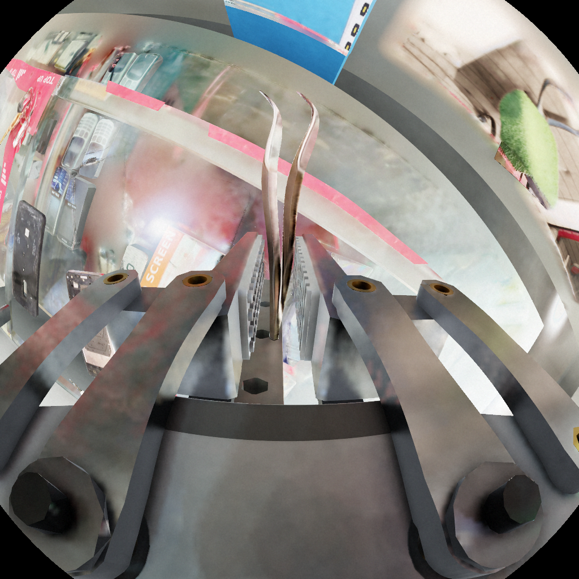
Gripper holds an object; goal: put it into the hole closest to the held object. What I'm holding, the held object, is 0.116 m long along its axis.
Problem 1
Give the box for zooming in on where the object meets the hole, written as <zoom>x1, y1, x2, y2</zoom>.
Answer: <zoom>220, 260, 320, 360</zoom>
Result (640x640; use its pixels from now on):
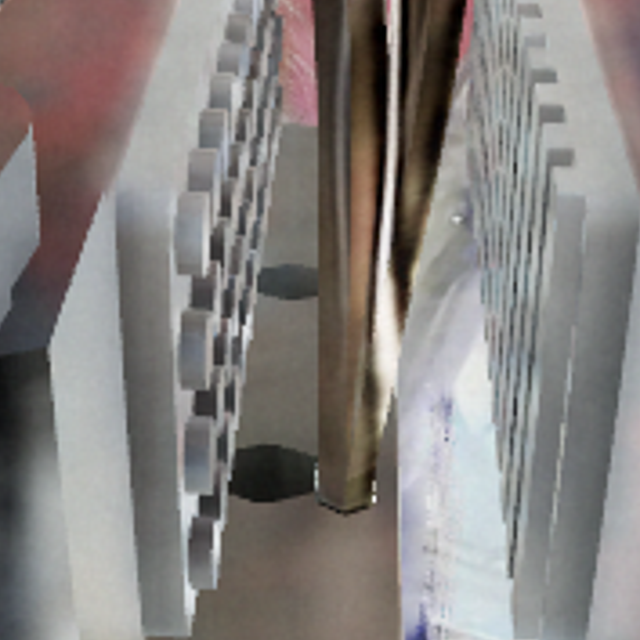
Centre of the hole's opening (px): [266, 472]
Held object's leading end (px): [344, 496]
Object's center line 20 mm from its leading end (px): [358, 294]
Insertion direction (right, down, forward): [-0.06, 0.94, 0.32]
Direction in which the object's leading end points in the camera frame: [-0.09, 0.87, 0.49]
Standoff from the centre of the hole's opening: 1.3 mm

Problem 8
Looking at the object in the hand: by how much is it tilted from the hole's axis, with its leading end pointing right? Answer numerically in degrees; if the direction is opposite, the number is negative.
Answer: -1

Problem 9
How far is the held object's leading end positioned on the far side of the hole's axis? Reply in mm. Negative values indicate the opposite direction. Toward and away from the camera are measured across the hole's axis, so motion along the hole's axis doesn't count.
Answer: -5.8

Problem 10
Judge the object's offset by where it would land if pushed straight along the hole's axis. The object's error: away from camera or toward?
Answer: Toward the camera.

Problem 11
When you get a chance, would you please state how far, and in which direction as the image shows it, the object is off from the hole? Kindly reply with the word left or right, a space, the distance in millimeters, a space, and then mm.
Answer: right 6.6 mm

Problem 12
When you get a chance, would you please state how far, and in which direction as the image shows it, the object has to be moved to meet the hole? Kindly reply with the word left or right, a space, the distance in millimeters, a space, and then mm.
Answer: left 6.6 mm

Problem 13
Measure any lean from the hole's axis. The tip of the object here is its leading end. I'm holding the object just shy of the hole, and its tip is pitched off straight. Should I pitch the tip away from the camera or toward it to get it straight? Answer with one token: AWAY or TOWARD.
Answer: TOWARD

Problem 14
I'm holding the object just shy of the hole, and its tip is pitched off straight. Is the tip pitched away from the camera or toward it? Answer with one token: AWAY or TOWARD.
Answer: AWAY
